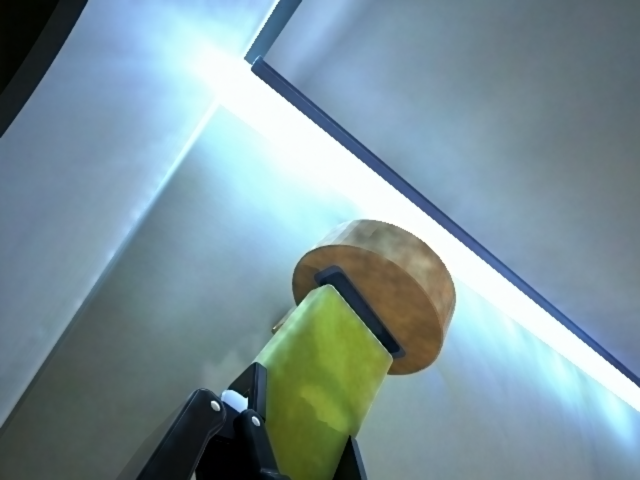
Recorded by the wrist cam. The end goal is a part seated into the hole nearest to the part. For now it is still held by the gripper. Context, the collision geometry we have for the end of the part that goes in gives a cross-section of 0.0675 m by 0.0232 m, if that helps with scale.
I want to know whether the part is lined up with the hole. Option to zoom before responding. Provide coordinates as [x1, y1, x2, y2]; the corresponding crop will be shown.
[160, 230, 410, 480]
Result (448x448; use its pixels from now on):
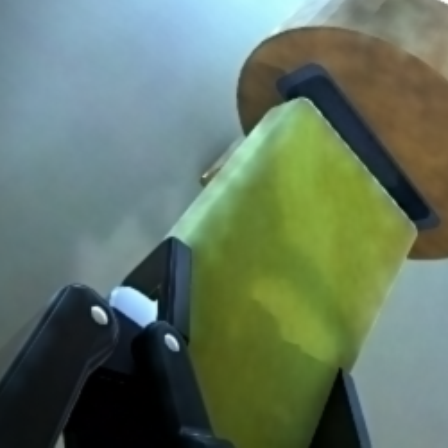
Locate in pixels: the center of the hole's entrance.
(356, 152)
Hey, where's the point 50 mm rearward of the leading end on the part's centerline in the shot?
(273, 281)
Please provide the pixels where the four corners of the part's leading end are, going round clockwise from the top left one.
(273, 106), (307, 92), (421, 228), (380, 232)
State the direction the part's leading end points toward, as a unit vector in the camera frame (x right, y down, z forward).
[0.52, -0.55, 0.65]
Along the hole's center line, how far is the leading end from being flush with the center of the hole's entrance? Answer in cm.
0.80 cm
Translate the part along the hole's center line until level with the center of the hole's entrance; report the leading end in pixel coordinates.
(355, 152)
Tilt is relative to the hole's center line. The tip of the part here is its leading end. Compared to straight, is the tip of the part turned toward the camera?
Yes
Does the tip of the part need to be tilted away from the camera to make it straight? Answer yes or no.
yes
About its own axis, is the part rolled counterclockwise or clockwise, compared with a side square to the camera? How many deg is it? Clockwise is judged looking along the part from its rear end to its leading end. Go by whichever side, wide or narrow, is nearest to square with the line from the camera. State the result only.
clockwise, 27.2°
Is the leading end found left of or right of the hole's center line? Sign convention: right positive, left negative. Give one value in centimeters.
-0.04
